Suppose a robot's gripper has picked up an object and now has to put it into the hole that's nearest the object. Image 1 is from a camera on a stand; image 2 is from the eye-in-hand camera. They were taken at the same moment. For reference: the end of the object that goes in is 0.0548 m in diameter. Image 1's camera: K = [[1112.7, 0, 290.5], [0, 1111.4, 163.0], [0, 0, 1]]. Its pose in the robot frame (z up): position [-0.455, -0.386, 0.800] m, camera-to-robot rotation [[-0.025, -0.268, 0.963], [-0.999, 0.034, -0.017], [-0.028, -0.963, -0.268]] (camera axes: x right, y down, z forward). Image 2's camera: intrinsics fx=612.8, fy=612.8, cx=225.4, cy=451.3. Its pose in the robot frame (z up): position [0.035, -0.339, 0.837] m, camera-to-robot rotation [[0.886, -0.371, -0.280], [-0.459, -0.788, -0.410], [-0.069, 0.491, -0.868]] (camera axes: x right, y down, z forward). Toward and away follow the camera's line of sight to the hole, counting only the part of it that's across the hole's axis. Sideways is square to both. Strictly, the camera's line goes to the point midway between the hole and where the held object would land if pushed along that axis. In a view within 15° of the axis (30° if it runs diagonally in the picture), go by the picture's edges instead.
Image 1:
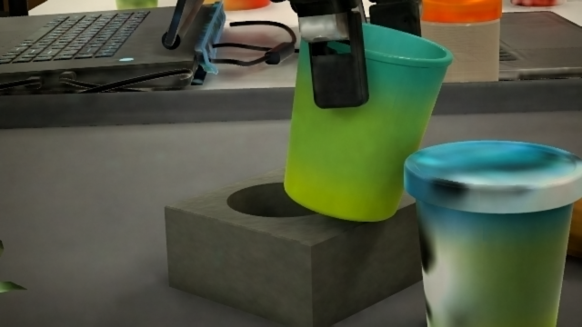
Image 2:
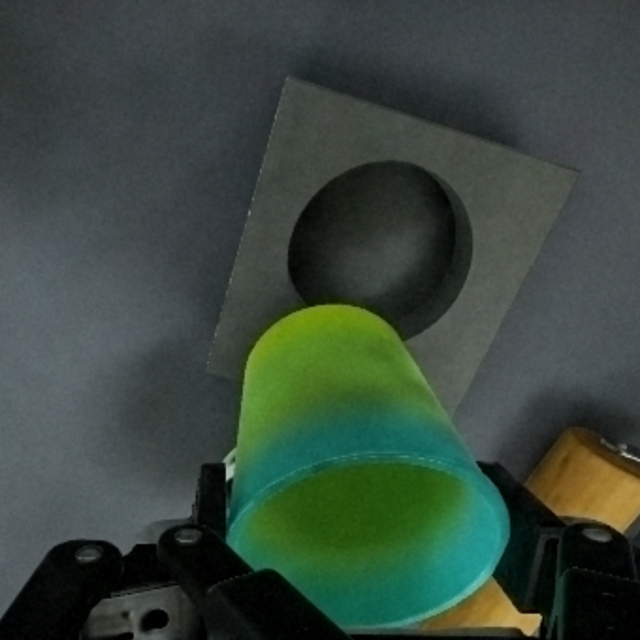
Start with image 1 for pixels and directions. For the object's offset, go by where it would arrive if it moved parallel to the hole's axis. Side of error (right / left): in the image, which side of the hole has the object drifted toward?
Right

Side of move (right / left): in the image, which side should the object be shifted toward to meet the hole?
Left

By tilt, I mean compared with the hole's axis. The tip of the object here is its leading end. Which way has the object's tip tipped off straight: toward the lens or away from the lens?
Away from the lens, by 2°.

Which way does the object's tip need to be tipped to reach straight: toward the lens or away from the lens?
Toward the lens, by 2°.

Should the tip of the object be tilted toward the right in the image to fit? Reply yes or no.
yes

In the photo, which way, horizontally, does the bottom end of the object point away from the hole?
Left

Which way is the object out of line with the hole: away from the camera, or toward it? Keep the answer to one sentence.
It is out of line toward the camera.

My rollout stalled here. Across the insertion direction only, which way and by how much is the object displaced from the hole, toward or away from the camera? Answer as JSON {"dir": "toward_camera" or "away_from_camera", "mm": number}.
{"dir": "toward_camera", "mm": 27.5}
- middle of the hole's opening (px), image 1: (285, 198)
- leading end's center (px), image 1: (339, 200)
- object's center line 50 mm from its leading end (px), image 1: (364, 94)
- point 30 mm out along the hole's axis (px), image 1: (283, 137)
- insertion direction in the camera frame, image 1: [0.03, 0.96, 0.27]
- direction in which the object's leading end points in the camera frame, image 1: [-0.20, 0.93, 0.30]
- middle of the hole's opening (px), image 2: (378, 260)
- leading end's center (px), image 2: (324, 372)
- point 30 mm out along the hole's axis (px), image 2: (395, 285)
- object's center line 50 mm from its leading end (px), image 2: (347, 481)
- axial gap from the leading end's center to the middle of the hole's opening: 7.1 mm
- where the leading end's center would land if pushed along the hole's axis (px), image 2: (322, 364)
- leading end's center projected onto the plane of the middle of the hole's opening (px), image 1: (339, 215)
